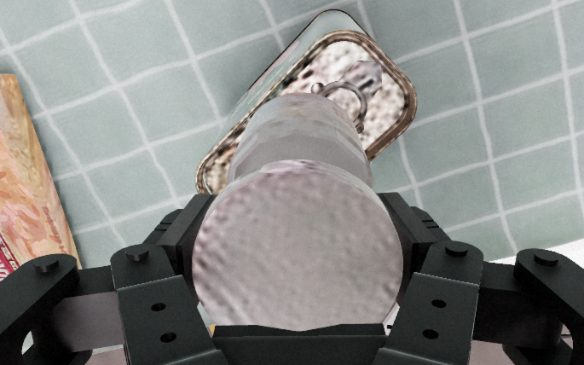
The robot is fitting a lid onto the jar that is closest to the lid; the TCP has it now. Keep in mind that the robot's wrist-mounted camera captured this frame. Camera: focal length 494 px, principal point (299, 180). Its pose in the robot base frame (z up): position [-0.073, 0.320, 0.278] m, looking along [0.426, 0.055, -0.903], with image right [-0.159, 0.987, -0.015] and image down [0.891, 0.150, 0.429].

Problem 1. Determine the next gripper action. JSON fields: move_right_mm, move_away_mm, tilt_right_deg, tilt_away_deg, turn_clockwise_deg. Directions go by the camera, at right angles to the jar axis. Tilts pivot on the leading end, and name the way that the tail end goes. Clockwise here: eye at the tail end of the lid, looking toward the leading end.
{"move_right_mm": 0.0, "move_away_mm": -2.1, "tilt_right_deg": -1, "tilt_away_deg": 6, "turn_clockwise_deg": 0}

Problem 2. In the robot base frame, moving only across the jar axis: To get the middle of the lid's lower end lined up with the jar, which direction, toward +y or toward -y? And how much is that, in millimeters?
-y, 0.3 mm

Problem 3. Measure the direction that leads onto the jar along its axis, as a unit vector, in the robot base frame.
[0.00, 0.00, -1.00]

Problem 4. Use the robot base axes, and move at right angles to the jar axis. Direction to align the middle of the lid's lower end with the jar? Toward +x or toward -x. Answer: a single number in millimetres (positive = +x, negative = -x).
-2.1

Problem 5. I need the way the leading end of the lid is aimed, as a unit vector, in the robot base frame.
[0.10, -0.01, -0.99]

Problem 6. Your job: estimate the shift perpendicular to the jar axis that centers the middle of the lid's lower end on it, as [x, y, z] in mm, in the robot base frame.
[-2.1, -0.3, 0.0]
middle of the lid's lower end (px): (297, 252)
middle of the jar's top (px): (299, 200)
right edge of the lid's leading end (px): (395, 255)
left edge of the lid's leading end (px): (198, 250)
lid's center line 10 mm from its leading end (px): (297, 271)
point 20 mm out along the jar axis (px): (298, 232)
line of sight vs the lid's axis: 28°
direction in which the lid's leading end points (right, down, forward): [-0.01, -0.34, 0.94]
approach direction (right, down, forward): [0.02, -0.43, 0.90]
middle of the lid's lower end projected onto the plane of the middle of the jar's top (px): (298, 205)
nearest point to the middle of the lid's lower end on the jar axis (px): (297, 246)
